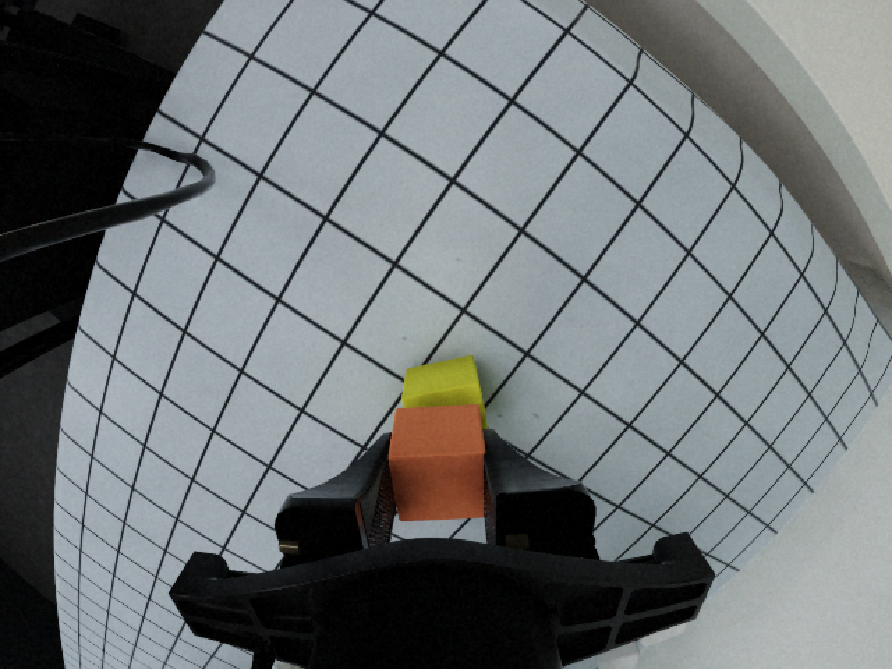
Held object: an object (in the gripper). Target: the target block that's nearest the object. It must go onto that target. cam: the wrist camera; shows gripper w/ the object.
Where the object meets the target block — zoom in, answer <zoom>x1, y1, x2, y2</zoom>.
<zoom>370, 330, 550, 510</zoom>
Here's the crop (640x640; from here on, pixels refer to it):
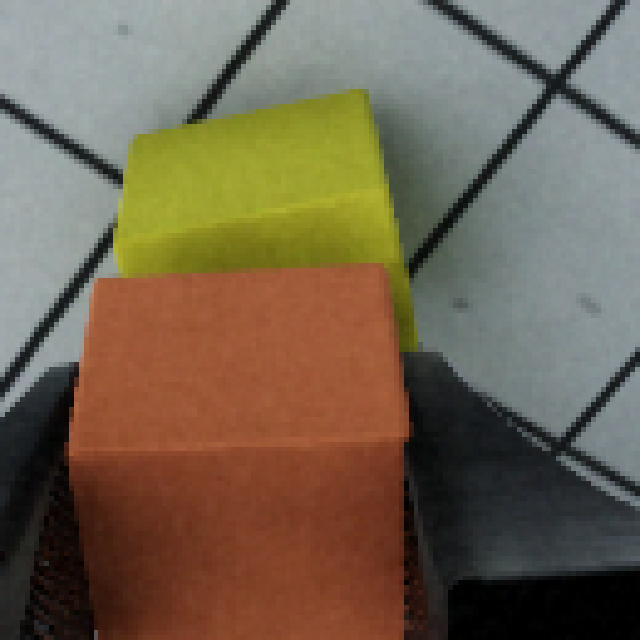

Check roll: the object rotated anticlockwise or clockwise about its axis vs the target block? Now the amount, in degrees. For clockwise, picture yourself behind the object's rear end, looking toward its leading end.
9° clockwise

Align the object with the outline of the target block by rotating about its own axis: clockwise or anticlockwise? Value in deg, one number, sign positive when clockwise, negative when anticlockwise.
-9

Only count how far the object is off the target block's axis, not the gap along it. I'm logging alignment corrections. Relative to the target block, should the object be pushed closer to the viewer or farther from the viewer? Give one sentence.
It should be pushed closer to the viewer.

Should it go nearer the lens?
Yes

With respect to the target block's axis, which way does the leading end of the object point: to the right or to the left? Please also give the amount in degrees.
0°

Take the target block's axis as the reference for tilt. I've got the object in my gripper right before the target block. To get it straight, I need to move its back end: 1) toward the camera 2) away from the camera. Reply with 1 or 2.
1

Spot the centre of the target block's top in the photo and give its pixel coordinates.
(278, 339)

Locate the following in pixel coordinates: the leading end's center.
(248, 383)

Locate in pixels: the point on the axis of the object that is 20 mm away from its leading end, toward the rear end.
(248, 489)

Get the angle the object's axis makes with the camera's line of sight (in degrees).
36

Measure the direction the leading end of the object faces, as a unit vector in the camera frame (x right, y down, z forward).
[-0.01, -0.39, 0.92]

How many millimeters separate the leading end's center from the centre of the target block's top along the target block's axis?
4.5 mm

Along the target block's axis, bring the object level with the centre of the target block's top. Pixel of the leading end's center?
(247, 364)

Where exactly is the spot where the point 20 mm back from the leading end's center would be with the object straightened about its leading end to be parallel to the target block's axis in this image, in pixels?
(249, 478)

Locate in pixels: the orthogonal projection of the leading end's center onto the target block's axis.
(279, 358)
